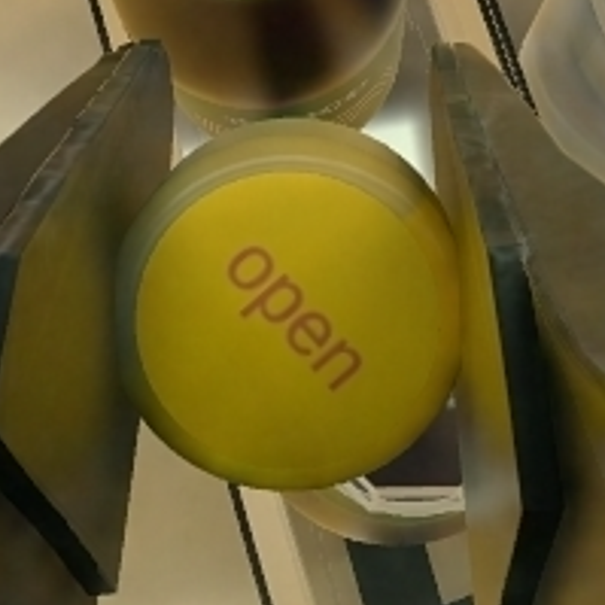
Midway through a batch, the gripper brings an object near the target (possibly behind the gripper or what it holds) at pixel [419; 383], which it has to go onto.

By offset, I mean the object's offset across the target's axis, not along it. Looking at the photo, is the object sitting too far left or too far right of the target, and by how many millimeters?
Too far left, 13 mm
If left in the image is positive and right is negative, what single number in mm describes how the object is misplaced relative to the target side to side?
+13 mm
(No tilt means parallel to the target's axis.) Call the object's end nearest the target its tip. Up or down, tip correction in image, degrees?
Down 18°
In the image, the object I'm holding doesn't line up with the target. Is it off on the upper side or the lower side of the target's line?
upper
